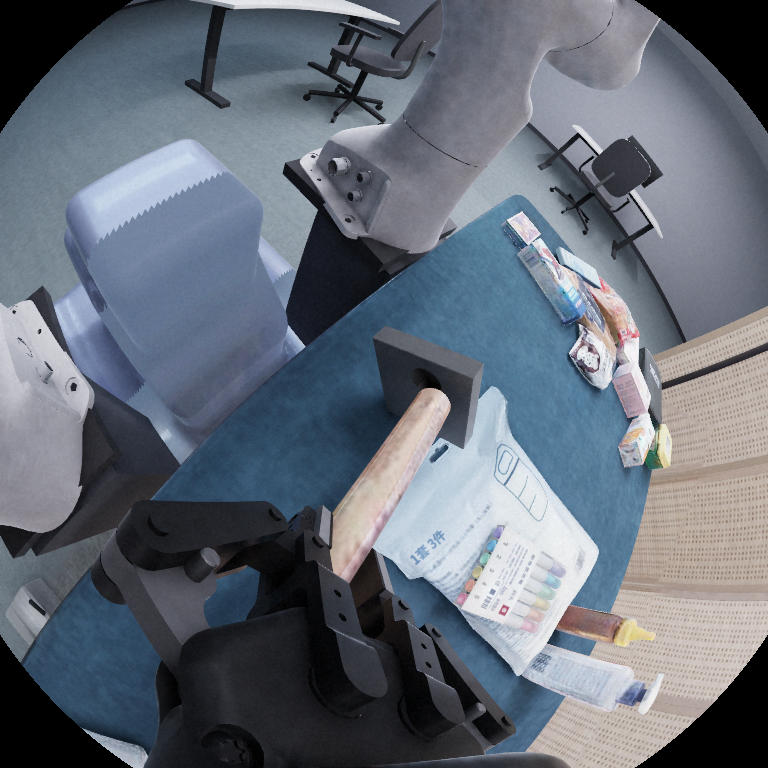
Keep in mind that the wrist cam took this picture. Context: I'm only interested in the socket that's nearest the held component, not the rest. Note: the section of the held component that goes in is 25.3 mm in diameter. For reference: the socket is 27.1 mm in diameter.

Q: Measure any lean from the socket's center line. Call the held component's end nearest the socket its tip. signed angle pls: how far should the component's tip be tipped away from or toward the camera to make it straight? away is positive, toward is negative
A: -16°
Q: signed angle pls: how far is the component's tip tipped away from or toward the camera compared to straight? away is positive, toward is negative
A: +16°
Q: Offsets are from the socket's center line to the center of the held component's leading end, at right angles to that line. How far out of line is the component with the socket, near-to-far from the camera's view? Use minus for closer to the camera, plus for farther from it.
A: -12.9 mm
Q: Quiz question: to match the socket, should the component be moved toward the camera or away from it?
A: Away from it
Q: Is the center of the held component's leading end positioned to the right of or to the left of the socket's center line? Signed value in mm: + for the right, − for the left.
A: 13.7
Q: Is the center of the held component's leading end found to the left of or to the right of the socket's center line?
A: Right
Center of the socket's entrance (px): [426, 382]
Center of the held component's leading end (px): [434, 401]
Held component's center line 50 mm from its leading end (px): [404, 449]
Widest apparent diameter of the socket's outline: 35 px
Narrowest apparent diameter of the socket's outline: 20 px
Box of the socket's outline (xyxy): [411, 368, 441, 395]
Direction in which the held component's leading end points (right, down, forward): [0.46, -0.53, 0.71]
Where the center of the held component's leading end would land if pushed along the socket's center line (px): [446, 385]
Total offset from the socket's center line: 18.8 mm
